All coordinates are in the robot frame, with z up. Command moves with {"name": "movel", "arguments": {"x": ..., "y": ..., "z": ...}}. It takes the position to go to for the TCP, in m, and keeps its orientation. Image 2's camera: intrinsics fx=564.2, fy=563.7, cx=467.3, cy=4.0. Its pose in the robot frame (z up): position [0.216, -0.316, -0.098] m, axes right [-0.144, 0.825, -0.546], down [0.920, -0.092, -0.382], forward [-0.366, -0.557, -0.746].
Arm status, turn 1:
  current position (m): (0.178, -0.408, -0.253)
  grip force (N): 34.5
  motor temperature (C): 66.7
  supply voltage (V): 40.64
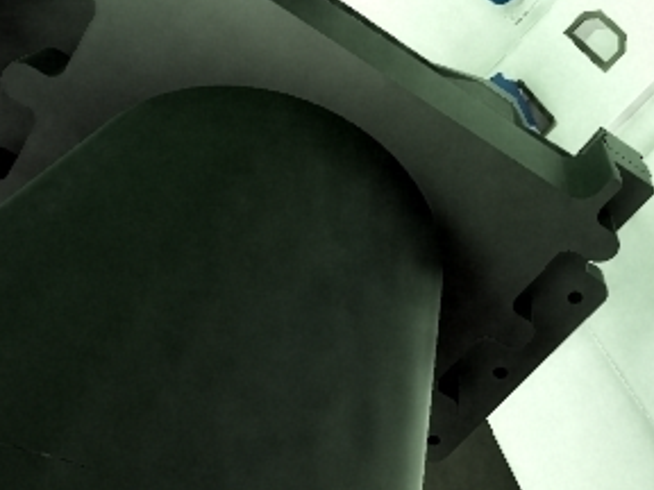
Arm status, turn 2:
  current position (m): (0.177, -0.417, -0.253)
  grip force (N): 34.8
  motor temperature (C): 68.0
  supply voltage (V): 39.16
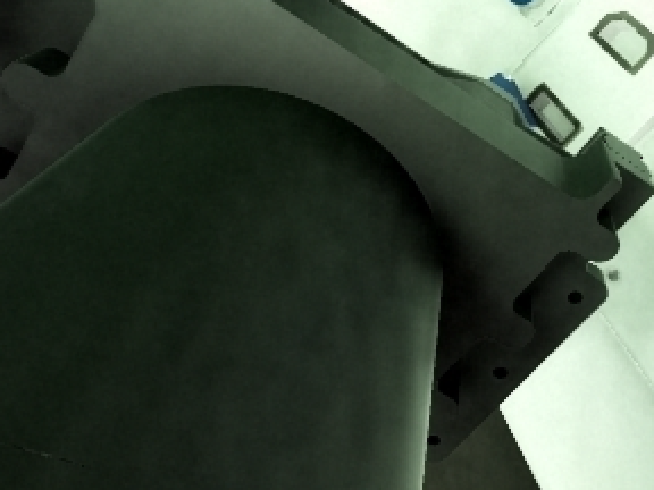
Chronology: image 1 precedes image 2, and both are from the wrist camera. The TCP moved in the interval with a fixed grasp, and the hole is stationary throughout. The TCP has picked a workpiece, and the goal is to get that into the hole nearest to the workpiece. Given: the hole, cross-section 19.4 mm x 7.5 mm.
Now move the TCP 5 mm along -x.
{"name": "movel", "arguments": {"x": 0.172, "y": -0.417, "z": -0.253}}
